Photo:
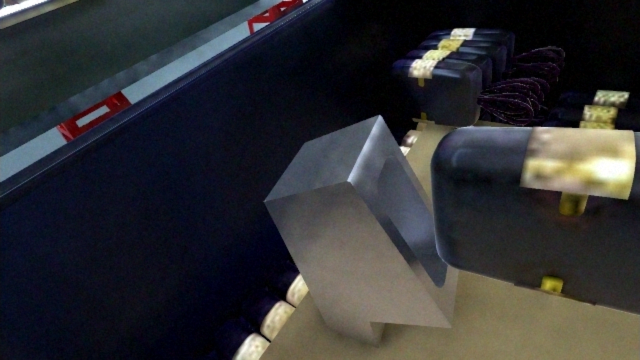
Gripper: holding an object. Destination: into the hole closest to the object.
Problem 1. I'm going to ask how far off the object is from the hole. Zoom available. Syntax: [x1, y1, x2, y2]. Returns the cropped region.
[290, 10, 640, 360]
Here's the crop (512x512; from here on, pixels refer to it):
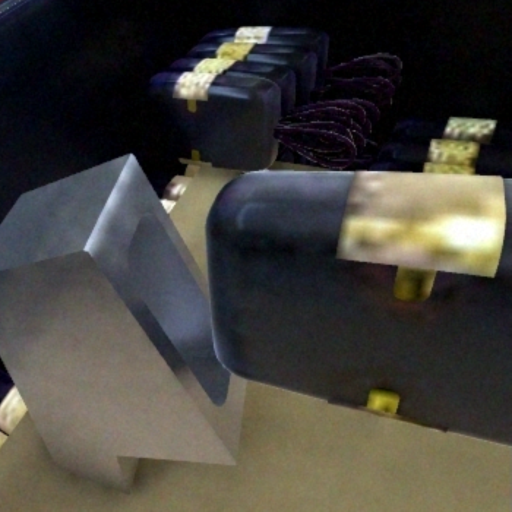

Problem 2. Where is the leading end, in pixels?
[213, 277]

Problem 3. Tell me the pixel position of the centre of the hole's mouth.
[186, 312]

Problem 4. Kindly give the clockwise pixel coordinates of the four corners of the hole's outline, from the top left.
[147, 200], [234, 346], [223, 418], [120, 267]

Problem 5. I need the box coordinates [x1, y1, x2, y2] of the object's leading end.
[197, 183, 225, 360]

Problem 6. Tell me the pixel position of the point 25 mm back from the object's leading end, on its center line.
[319, 293]

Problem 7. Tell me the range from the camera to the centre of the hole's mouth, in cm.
14.3 cm

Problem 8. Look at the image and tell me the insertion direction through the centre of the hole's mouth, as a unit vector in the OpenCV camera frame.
[-0.75, 0.20, 0.63]

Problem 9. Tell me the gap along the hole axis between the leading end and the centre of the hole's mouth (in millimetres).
10

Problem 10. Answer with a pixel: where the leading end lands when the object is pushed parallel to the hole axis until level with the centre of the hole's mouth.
[180, 283]

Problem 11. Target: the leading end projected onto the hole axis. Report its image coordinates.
[220, 308]

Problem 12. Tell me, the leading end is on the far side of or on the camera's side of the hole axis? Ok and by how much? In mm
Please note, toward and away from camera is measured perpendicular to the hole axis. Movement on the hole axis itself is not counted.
0 mm

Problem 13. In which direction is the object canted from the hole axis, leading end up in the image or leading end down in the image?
Up

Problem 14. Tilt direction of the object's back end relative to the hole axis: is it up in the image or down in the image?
Down

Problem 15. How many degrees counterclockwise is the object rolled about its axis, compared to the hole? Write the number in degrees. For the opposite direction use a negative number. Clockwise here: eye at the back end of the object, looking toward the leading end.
-3.1

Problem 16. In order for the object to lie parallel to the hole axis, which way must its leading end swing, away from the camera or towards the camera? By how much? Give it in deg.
8.2° away

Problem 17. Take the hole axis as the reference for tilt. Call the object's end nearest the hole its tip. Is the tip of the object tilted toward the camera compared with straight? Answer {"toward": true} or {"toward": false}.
{"toward": true}

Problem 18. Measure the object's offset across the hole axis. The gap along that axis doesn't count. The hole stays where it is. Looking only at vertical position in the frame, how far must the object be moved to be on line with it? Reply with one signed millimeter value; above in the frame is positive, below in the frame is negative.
-8 mm

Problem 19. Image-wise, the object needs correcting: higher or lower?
Lower
